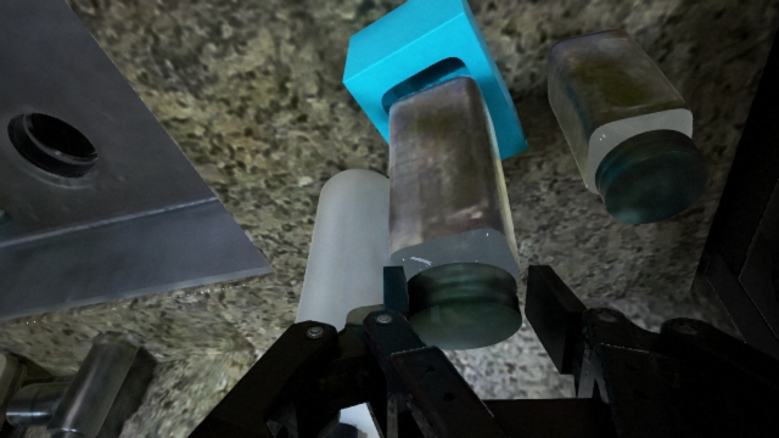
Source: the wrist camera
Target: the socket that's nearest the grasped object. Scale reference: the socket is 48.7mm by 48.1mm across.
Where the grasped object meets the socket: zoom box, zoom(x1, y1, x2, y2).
zoom(200, 28, 610, 438)
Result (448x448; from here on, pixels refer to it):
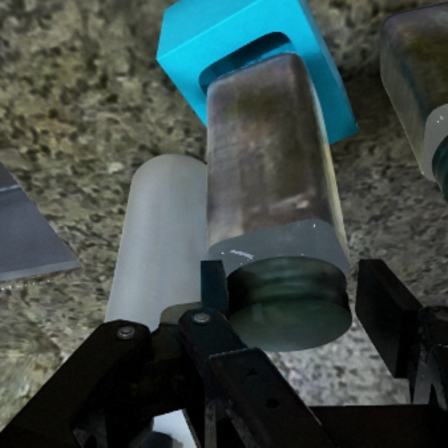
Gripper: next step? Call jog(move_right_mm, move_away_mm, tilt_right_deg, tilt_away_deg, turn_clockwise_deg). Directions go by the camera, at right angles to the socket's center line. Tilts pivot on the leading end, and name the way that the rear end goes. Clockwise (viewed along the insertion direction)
jog(-2.6, -0.1, 0, -7, -6)
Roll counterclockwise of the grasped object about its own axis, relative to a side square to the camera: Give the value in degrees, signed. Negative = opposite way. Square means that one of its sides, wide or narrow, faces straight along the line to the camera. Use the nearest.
14
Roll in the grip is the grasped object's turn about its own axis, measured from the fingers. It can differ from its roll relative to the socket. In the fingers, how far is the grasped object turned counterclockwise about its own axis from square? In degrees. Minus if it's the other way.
26
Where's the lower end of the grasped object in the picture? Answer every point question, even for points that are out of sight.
(265, 98)
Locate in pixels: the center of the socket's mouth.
(258, 89)
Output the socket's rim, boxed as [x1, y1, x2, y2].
[190, 24, 323, 143]
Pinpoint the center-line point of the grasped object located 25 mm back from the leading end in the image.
(270, 135)
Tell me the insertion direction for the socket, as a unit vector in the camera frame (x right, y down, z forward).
[0.01, -0.72, 0.70]
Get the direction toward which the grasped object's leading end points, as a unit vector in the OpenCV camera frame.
[-0.02, -0.80, 0.60]
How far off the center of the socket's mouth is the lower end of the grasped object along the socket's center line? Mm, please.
8.2 mm
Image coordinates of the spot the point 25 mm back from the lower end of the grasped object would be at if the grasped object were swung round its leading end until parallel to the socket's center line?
(269, 130)
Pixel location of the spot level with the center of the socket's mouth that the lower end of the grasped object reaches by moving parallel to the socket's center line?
(264, 89)
